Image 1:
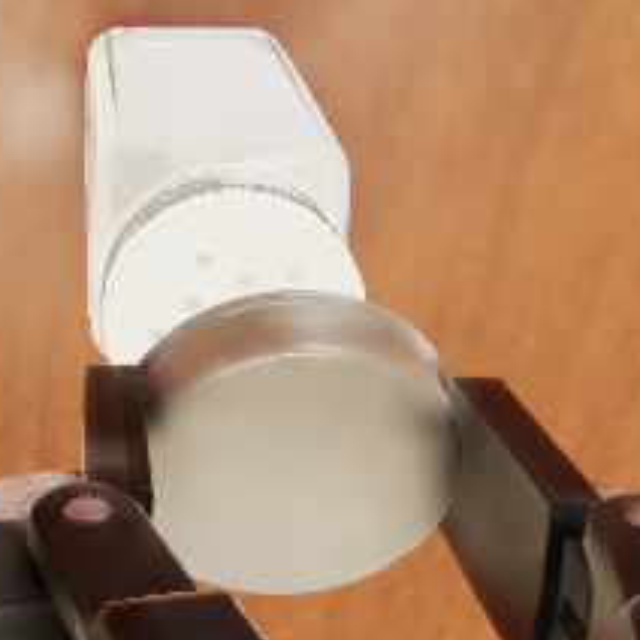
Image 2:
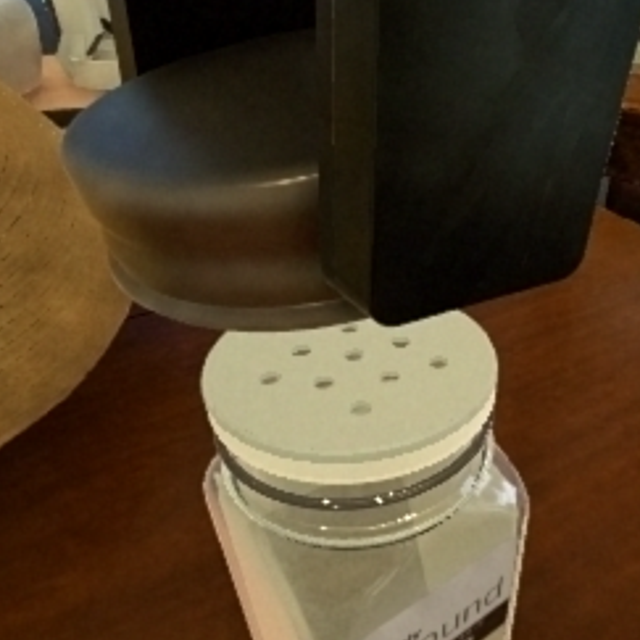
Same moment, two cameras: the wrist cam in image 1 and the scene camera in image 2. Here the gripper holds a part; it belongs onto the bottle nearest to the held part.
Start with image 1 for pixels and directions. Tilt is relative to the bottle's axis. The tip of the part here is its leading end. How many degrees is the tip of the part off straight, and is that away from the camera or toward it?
9°, toward the camera
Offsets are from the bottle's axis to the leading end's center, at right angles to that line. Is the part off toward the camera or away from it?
away
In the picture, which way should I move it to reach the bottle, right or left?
left
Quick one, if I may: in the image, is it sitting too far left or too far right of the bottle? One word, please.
right
